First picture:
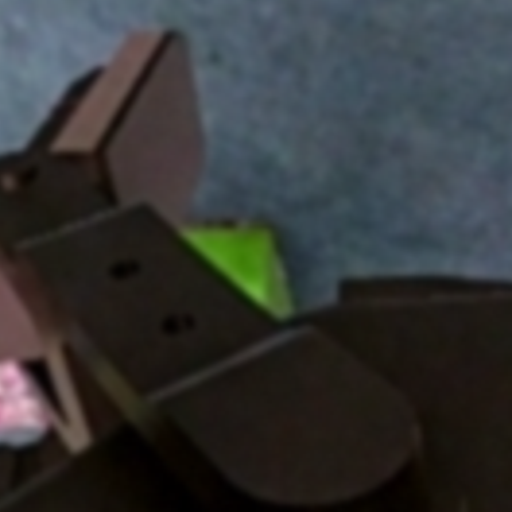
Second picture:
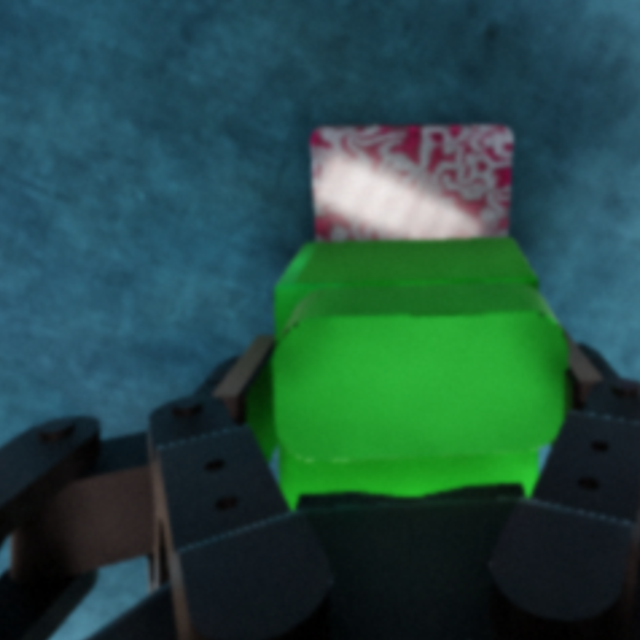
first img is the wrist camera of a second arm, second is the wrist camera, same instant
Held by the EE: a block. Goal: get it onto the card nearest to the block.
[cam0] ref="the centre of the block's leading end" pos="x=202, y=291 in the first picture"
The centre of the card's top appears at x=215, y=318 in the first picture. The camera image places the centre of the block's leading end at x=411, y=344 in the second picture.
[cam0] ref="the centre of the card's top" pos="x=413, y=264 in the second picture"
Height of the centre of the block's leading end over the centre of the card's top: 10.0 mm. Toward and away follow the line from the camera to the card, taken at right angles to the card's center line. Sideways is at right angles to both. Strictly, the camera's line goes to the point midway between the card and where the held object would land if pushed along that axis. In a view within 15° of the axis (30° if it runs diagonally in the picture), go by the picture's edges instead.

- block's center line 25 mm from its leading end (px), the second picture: x=410, y=389

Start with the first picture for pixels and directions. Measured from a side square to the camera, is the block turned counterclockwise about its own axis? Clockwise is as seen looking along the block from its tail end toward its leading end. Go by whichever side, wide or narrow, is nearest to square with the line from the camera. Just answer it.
yes
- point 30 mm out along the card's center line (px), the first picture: x=200, y=370

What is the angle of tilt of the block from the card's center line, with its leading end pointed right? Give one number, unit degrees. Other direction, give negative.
-6

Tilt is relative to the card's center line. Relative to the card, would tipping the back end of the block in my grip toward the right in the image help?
No
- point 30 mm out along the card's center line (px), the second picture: x=415, y=327

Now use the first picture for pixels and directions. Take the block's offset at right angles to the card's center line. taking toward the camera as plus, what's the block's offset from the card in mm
+19.1 mm

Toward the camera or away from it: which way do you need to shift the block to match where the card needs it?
Away
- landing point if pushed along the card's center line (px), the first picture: x=207, y=275
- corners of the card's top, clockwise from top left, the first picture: x=115, y=221, x=273, y=220, x=310, y=404, x=166, y=403
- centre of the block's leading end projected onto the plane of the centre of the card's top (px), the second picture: x=410, y=323
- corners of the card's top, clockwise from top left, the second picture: x=308, y=125, x=514, y=124, x=501, y=382, x=323, y=390

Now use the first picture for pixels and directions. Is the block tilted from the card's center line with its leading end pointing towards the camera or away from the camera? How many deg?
11° towards

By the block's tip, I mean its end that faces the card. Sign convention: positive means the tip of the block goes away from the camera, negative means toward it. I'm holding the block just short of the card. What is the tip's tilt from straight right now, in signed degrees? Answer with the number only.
-11
